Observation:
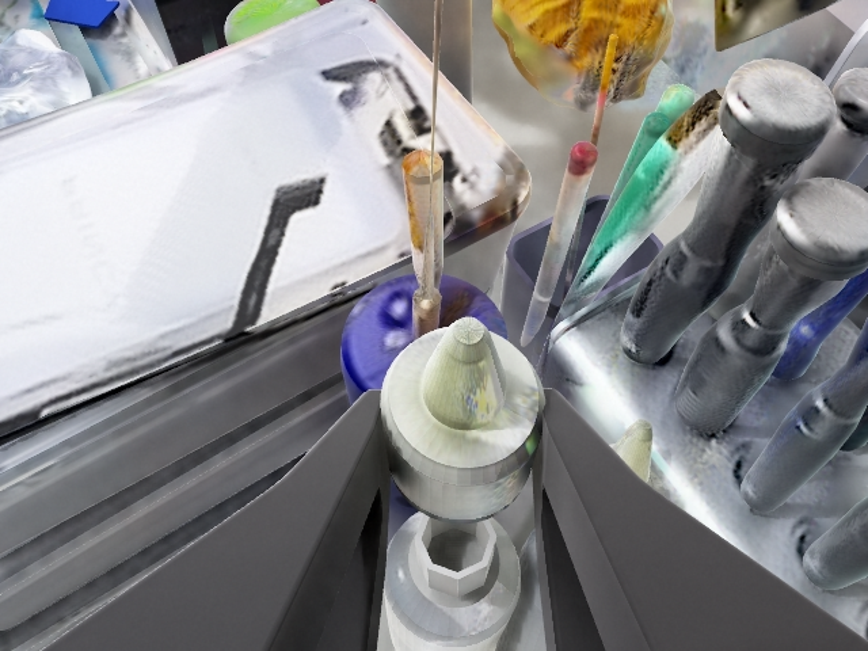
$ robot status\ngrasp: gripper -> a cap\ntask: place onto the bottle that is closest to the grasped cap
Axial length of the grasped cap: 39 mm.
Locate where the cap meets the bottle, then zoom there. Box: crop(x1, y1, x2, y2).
crop(210, 161, 700, 651)
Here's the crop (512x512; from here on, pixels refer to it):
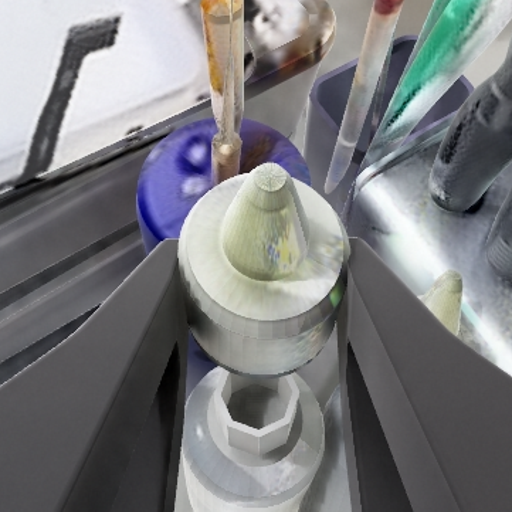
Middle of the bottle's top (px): x=256, y=393
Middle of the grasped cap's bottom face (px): x=259, y=304
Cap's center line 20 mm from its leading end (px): x=260, y=247
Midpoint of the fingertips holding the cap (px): x=262, y=272
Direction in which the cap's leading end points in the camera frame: [0.02, 0.50, 0.86]
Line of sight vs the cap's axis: 21°
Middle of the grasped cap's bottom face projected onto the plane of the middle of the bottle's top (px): x=255, y=411
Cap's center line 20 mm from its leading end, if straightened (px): x=261, y=245

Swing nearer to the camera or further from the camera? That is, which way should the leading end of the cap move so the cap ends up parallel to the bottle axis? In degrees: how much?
1° nearer

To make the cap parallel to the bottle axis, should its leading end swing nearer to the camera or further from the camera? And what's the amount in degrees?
1° nearer

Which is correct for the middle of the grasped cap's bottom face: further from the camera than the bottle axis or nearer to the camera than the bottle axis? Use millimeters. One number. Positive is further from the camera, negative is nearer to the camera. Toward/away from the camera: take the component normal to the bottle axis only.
-4
